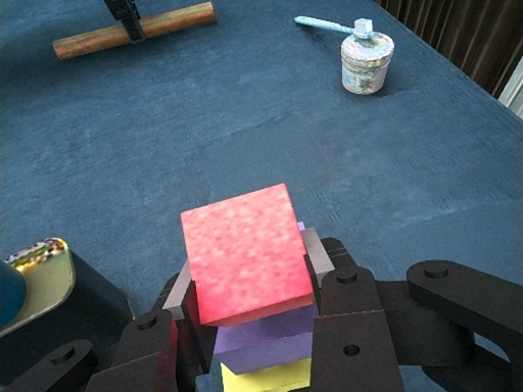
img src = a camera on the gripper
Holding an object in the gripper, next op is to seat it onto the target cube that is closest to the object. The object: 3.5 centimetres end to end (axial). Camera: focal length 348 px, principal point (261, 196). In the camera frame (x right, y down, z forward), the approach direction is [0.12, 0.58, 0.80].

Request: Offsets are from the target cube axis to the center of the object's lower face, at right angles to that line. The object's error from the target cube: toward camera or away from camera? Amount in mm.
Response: Toward camera, 2.2 mm.
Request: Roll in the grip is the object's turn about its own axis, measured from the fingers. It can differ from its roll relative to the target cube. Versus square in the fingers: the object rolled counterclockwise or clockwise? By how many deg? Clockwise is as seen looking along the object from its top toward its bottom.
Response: 3 deg counterclockwise
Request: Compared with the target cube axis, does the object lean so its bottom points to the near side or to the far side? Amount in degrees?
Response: 13 deg to the far side
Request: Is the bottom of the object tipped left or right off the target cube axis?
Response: right
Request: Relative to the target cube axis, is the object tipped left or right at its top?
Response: left
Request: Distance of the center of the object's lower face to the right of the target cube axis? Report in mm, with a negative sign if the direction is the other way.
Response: 0.7
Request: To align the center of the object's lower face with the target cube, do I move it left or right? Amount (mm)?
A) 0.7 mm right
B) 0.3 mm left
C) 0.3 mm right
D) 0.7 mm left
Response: D
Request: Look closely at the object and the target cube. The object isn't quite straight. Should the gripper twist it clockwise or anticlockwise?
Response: clockwise
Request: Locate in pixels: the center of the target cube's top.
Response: (261, 281)
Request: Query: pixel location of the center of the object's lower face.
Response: (260, 269)
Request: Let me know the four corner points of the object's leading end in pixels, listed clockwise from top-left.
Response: (208, 240), (290, 216), (317, 302), (226, 328)
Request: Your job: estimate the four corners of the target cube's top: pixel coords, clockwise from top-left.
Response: (200, 244), (303, 220), (336, 326), (211, 355)
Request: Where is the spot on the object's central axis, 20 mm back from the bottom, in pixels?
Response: (252, 259)
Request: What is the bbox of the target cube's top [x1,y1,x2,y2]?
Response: [200, 220, 336, 355]
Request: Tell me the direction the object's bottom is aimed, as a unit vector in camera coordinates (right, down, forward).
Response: [0.13, 0.37, 0.92]
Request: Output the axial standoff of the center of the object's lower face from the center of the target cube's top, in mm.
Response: 16.4
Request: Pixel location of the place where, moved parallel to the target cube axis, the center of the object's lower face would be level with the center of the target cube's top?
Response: (264, 285)
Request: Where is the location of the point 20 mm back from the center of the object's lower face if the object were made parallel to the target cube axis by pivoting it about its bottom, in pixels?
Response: (252, 246)
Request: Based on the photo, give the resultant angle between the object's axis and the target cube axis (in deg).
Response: 14
